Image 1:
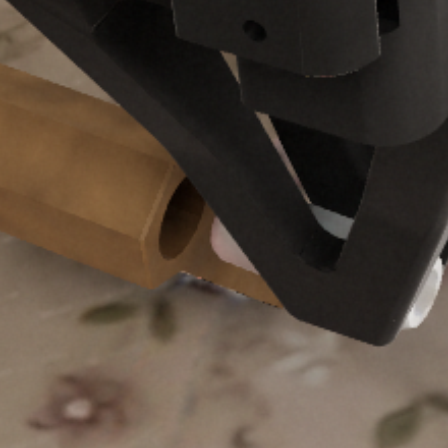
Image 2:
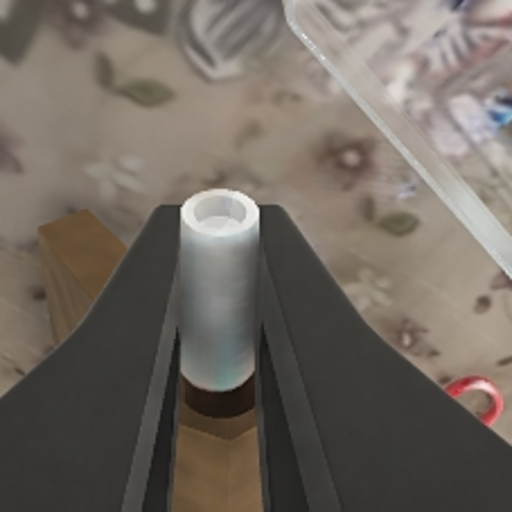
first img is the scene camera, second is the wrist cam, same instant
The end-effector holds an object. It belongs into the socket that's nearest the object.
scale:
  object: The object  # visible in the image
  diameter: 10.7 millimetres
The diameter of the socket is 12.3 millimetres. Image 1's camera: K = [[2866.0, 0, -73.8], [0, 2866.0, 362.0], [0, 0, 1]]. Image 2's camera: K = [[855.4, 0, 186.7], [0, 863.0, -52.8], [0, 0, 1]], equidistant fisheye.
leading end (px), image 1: [228, 217]
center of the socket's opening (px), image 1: [183, 215]
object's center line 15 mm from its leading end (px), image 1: [331, 257]
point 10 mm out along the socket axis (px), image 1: [250, 240]
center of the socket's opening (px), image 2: [221, 386]
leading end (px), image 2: [216, 367]
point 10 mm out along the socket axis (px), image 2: [222, 340]
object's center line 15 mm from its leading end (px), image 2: [218, 291]
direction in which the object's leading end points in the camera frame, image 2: [0.01, 0.94, 0.35]
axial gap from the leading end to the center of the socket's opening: 6.5 mm
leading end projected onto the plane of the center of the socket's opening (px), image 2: [216, 396]
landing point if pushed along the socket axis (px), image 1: [185, 201]
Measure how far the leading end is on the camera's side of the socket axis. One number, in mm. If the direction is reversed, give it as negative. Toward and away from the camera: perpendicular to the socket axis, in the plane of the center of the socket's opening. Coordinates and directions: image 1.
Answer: 1.1
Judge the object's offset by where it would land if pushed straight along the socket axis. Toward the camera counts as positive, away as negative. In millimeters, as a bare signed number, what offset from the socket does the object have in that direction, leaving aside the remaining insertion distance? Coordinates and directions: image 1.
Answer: 1.1
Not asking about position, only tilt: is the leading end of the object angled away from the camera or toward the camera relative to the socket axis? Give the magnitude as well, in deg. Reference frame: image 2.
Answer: 0°
